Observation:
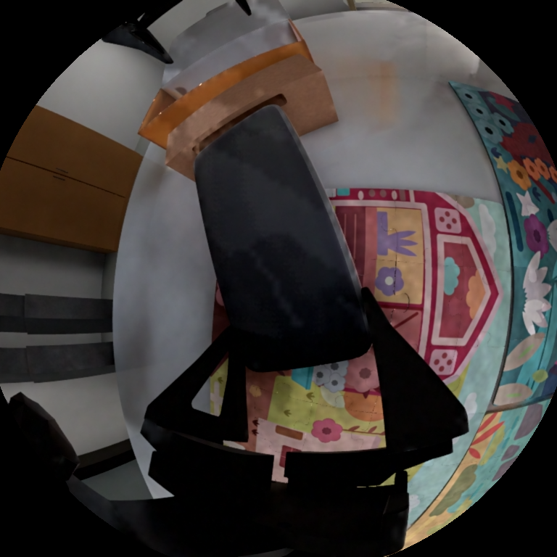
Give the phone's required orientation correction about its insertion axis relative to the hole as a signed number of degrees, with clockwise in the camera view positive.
4°
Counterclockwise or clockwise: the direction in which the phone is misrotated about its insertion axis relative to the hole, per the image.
counterclockwise
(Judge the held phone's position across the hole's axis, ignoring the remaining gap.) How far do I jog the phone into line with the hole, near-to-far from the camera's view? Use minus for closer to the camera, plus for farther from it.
-4 mm
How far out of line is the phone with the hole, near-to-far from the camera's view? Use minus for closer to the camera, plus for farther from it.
+4 mm
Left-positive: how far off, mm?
4 mm
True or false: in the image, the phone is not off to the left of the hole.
False
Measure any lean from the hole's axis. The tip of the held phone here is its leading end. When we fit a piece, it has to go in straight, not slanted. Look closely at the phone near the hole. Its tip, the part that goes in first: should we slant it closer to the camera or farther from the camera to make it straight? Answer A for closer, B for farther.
B
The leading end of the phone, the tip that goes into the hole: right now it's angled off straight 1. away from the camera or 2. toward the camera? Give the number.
2
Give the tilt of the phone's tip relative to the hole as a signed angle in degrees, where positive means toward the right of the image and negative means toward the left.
-2°
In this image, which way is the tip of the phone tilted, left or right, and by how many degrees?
Left, 2 degrees
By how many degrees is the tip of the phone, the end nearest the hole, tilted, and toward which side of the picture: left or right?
2° to the left
